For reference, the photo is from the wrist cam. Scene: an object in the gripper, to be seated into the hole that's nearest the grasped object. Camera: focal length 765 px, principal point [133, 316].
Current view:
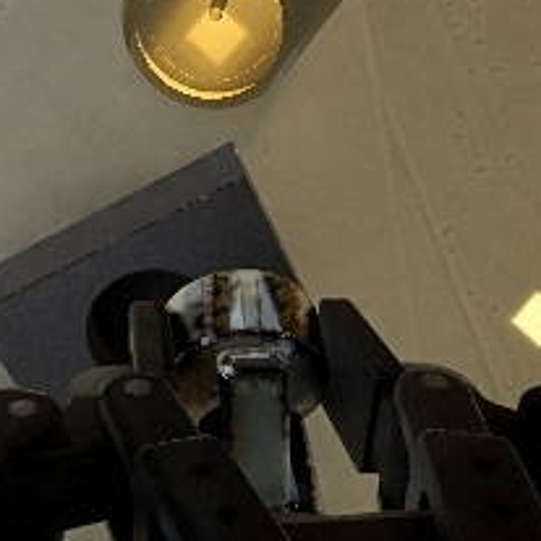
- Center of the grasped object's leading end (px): [236, 324]
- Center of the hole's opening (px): [154, 333]
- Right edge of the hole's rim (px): [223, 328]
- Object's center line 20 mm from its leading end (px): [244, 393]
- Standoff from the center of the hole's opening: 25.2 mm
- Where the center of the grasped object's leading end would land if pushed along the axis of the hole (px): [228, 282]

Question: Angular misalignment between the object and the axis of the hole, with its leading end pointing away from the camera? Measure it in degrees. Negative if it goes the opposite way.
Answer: -20.8

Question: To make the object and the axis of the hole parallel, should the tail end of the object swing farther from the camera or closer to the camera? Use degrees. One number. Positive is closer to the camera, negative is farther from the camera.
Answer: 20.8

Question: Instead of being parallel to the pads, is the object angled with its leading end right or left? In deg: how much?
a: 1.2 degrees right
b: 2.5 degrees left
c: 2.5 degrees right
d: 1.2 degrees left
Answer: c

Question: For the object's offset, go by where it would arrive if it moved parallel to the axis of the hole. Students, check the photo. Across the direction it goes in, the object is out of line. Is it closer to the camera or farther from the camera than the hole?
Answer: Closer
